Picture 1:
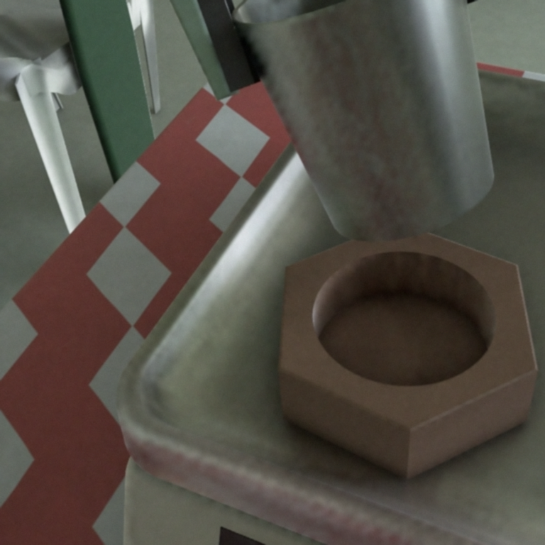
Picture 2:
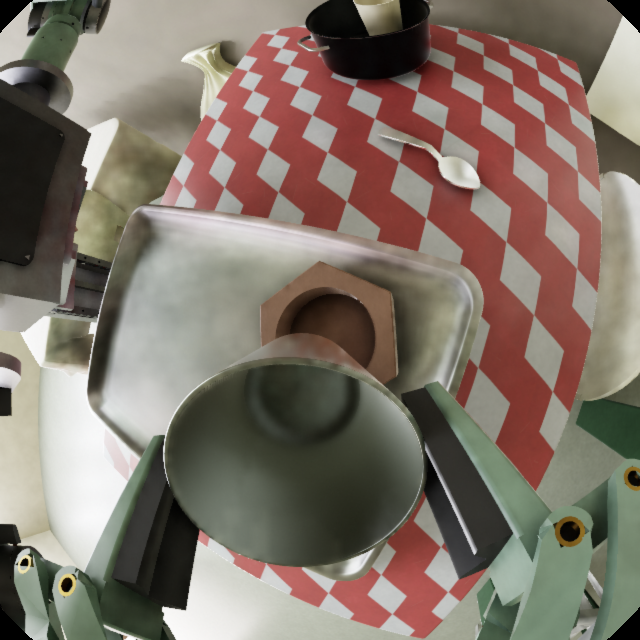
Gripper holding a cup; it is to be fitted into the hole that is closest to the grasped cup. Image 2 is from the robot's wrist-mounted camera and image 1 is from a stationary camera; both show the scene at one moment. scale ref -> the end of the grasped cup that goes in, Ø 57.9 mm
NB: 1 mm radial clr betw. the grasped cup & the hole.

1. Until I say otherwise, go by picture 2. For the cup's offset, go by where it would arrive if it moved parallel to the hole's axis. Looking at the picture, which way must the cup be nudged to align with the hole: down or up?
Up

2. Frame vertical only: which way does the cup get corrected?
Toward the top

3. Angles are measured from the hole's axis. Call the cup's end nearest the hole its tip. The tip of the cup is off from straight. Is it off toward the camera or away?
away

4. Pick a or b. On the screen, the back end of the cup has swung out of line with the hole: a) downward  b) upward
a

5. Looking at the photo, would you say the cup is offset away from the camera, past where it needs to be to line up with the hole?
Yes

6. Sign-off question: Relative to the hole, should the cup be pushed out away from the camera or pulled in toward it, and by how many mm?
In toward the camera, 4.1 mm

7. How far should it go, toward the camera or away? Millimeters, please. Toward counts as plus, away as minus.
+4.1 mm
